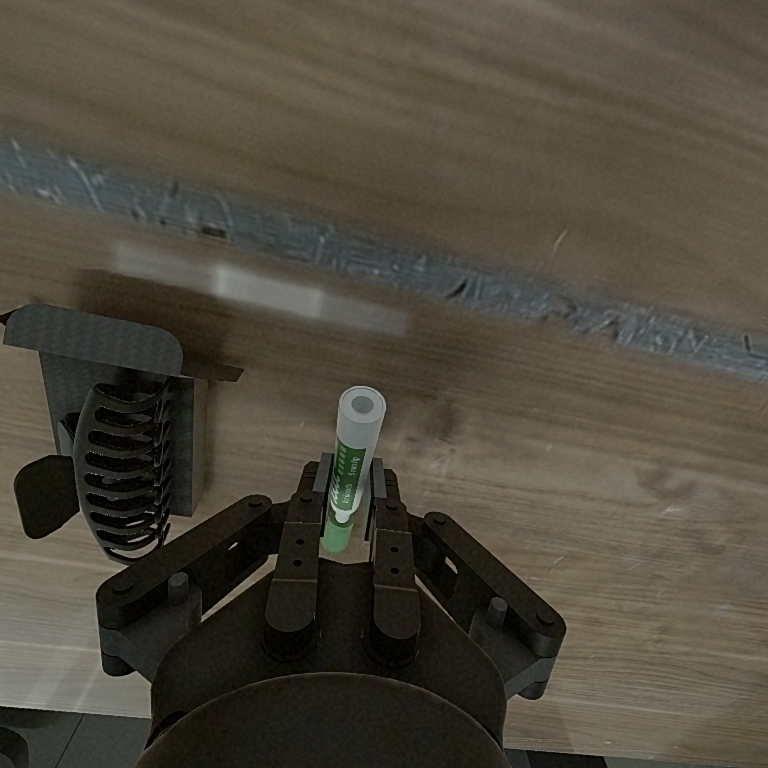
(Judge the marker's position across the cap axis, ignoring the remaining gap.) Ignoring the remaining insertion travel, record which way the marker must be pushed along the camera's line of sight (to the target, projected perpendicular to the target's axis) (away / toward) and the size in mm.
Away, 5 mm
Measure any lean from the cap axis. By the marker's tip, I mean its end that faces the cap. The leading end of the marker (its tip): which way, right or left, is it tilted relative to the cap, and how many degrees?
Right, 3°
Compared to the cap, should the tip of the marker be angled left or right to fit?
Left.
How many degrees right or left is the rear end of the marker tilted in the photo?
3° left.
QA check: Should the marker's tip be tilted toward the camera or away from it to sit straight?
The tip should be tilted 21° toward the camera.
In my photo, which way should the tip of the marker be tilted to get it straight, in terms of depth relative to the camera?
Toward the camera
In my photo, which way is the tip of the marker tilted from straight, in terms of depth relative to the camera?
Away from the camera
